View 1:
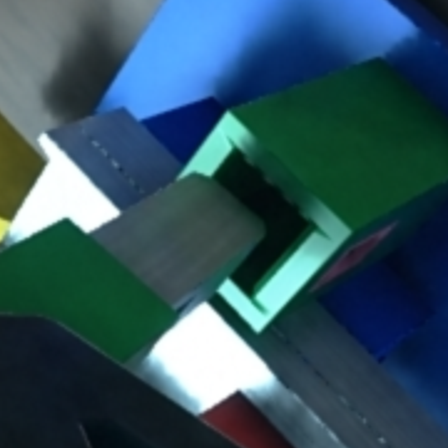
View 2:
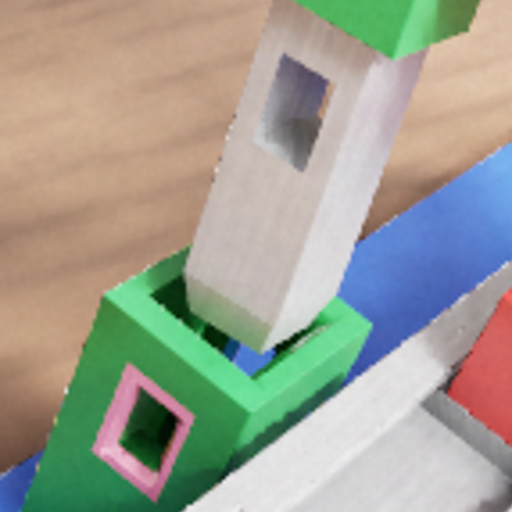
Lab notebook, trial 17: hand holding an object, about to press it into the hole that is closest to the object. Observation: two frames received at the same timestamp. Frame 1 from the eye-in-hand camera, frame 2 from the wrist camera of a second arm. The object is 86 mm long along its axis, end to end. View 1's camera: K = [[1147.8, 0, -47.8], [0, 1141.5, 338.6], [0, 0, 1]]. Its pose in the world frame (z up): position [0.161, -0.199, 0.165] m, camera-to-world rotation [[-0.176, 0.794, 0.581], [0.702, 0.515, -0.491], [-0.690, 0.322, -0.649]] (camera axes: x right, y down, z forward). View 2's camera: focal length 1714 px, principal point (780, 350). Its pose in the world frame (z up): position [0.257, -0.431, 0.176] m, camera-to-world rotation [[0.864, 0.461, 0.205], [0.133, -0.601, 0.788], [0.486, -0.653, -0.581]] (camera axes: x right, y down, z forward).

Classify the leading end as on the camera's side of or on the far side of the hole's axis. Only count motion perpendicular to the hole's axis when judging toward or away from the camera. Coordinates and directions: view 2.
camera's side
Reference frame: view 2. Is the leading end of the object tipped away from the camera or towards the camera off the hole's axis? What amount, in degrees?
10° towards
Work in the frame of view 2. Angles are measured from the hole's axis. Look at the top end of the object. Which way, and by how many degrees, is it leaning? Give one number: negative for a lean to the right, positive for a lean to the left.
+4°
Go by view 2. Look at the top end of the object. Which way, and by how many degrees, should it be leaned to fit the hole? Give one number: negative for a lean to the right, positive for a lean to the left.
-4°
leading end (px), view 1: (216, 225)
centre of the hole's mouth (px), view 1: (243, 224)
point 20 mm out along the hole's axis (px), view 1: (168, 261)
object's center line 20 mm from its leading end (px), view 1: (164, 261)
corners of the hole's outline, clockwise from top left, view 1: (235, 149), (314, 226), (250, 297), (178, 223)
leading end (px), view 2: (248, 319)
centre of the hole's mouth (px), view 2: (244, 309)
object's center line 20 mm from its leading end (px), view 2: (294, 190)
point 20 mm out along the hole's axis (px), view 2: (294, 200)
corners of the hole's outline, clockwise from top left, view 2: (152, 296), (236, 246), (331, 321), (253, 376)
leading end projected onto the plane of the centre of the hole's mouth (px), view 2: (244, 328)
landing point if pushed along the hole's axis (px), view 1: (223, 222)
